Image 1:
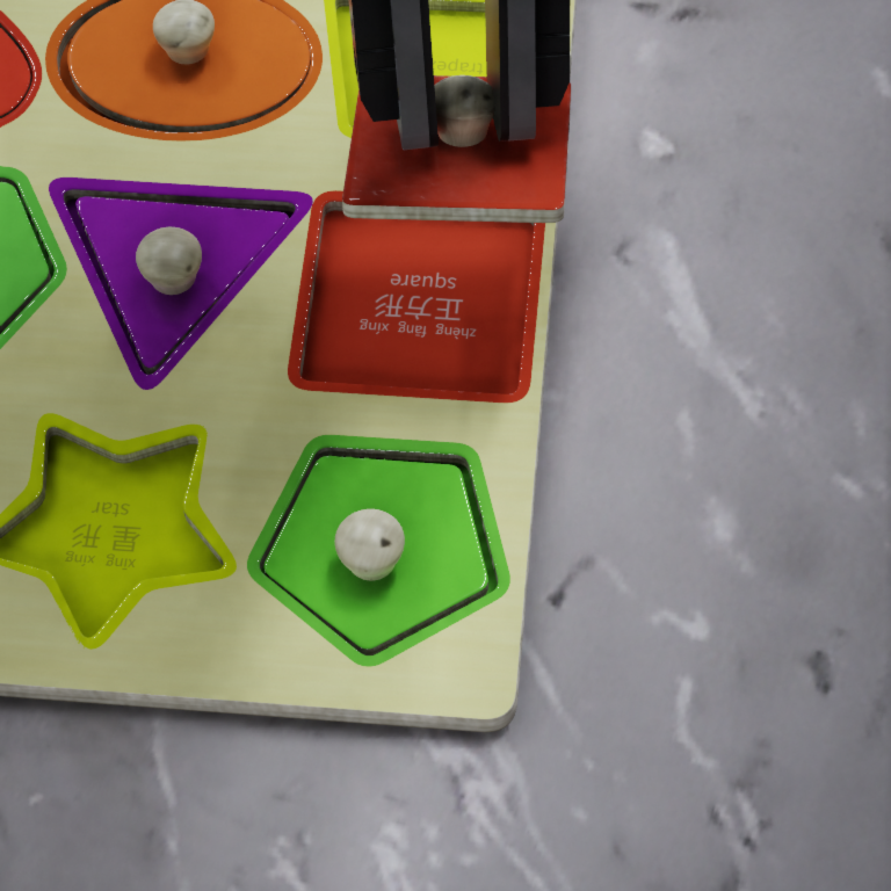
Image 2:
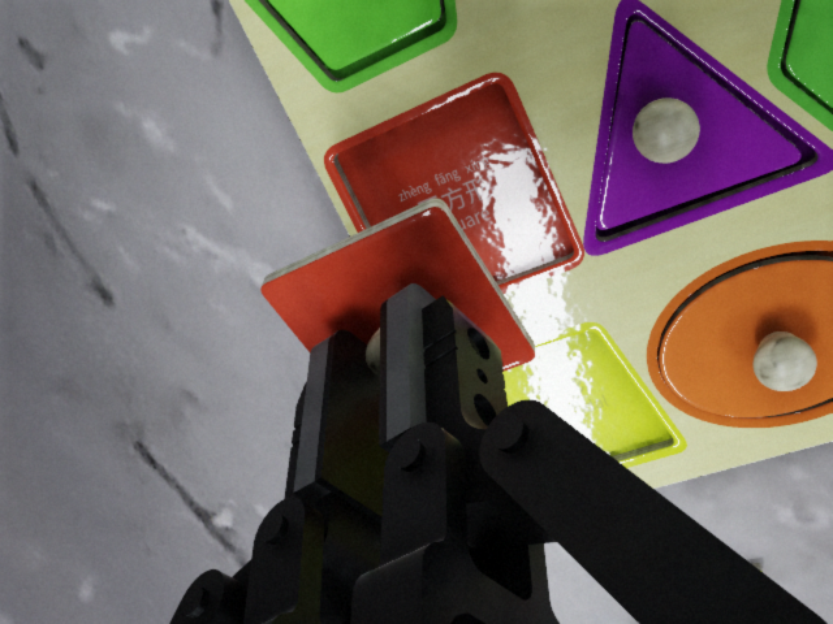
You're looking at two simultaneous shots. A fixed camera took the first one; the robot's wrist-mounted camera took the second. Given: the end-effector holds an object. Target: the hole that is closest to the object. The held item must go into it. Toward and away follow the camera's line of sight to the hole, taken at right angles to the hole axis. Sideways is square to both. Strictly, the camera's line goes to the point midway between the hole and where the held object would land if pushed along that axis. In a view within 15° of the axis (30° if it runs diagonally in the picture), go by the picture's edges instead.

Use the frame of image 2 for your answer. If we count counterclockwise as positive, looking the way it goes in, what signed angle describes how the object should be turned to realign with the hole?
-2.1°
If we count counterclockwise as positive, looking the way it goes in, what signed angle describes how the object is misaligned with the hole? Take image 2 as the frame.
2.1°
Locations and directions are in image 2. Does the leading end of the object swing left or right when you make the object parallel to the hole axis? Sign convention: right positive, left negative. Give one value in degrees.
13.9
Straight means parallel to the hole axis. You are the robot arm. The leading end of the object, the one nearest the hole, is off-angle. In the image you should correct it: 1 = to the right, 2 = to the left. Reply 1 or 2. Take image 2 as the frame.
1
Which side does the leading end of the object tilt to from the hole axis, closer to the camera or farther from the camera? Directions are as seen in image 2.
Closer
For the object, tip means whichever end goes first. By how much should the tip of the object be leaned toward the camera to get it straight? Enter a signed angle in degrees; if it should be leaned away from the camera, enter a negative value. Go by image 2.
-8.7°
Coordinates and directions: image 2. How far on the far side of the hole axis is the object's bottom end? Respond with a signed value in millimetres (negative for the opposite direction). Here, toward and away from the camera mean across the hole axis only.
12.1
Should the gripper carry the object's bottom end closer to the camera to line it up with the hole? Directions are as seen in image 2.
Yes
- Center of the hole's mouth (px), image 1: [418, 294]
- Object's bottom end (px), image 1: [459, 153]
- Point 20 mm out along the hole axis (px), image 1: [414, 238]
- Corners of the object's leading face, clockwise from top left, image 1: [361, 87], [571, 92], [564, 224], [341, 218]
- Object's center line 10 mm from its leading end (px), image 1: [458, 111]
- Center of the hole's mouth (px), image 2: [452, 206]
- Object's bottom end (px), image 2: [401, 313]
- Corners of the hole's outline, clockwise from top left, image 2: [328, 156], [500, 78], [577, 257], [410, 318]
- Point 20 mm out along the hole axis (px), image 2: [435, 233]
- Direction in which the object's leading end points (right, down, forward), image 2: [0.07, -0.61, 0.79]
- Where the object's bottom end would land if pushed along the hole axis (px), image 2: [436, 253]
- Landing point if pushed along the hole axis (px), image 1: [464, 260]
